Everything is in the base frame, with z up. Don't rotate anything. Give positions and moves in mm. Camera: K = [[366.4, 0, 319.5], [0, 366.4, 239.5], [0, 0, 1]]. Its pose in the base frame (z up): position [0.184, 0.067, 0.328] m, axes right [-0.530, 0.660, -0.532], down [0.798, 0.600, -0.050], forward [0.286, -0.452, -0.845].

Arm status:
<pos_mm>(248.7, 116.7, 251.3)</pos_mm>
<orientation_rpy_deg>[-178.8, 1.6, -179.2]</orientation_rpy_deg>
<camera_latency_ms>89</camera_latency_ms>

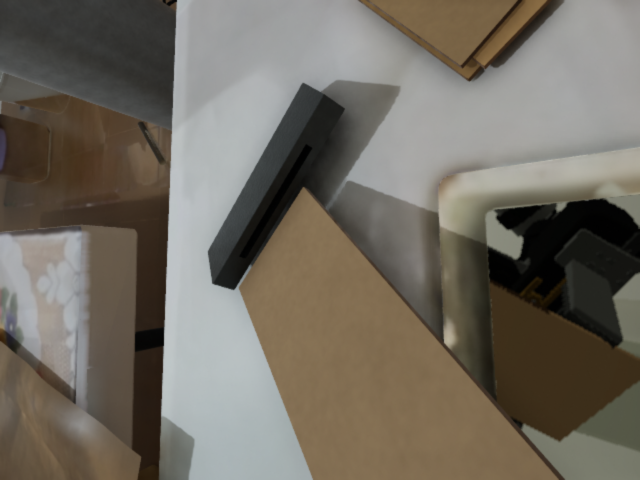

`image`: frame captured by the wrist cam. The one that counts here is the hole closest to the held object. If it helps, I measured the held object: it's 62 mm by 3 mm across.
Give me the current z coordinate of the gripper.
251.3 mm

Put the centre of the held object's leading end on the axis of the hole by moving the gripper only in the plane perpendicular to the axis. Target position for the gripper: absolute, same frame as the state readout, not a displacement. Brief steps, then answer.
Now at (248.7, 116.7, 251.3)
Move by (-16.8, -4.0, 7.3)
x: 248.7 - 16.8 = 231.9
y: 116.7 - 4.0 = 112.7
z: 251.3 + 7.3 = 258.6
=> (231.9, 112.7, 258.6)

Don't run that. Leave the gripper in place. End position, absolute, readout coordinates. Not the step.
(248.7, 116.7, 251.3)
